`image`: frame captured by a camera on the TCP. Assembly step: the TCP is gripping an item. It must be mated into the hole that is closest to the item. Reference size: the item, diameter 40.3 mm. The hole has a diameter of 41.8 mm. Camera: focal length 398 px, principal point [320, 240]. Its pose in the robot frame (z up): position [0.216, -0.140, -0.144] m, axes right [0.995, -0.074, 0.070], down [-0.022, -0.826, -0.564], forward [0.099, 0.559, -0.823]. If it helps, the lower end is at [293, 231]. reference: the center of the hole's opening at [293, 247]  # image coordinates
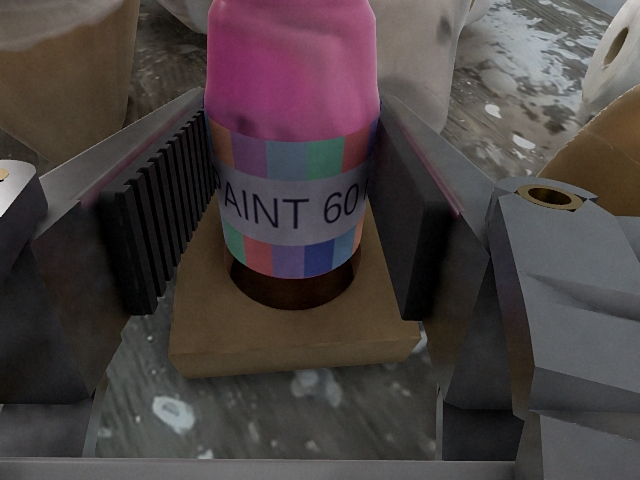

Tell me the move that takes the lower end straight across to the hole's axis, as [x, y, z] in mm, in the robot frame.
[-0.1, -2.4, 0.0]

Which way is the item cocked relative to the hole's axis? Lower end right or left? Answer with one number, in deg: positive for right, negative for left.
1

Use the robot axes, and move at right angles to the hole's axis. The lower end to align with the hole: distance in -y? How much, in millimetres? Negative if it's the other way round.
2.4

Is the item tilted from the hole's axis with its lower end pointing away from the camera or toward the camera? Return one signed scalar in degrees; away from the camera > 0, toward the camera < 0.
-12

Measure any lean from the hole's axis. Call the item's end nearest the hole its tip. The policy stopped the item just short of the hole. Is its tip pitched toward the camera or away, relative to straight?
Its tip is pitched toward the camera.

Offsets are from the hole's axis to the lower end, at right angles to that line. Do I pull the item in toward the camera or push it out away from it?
Pull it in toward the camera, 2.4 mm.

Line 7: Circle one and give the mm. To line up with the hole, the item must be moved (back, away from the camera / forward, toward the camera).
Forward, toward the camera, 2.4 mm

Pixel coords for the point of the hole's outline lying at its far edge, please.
[294, 195]

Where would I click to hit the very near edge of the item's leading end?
[291, 281]

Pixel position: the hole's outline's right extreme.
[360, 249]

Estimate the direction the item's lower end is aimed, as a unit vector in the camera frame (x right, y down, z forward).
[-0.04, 0.73, 0.69]

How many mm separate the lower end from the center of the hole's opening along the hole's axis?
4.9 mm

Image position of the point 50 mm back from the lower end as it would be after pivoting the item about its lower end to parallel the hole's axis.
[297, 83]

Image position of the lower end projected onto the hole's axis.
[293, 238]

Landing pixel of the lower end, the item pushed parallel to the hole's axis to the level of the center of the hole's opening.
[293, 240]
